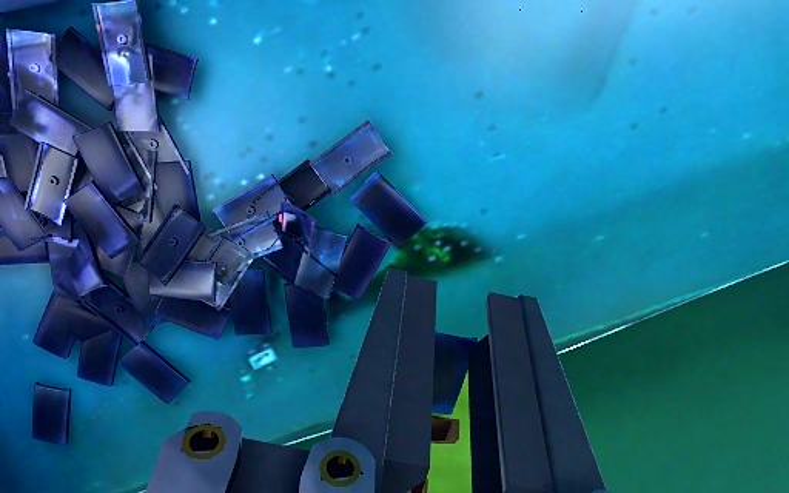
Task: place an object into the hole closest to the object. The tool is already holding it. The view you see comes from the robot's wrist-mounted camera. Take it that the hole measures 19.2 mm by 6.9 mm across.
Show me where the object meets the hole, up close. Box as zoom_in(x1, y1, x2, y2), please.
zoom_in(350, 320, 510, 480)
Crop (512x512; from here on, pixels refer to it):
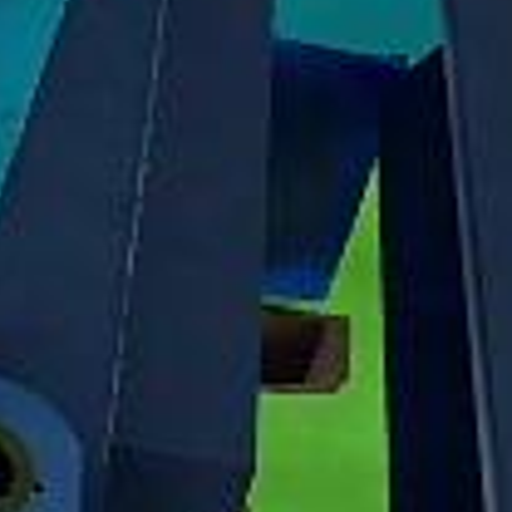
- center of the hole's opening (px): (218, 340)
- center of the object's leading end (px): (241, 282)
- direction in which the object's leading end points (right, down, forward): [-0.19, 0.84, 0.51]
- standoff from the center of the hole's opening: 3.3 mm
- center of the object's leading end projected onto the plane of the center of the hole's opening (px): (235, 301)
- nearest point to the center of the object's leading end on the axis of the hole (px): (224, 321)
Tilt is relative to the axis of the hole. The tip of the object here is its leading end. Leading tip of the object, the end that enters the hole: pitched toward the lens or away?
Toward the lens
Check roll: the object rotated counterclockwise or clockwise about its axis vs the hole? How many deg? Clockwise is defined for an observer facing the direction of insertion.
clockwise, 1°
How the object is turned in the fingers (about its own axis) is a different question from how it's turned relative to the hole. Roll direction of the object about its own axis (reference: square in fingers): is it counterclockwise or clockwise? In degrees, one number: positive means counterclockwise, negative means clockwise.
0
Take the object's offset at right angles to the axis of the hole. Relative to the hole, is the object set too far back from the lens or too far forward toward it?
Too far back from the lens, 4.2 mm.
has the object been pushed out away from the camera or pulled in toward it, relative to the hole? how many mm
pushed out away from the camera, 4.2 mm
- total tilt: 13°
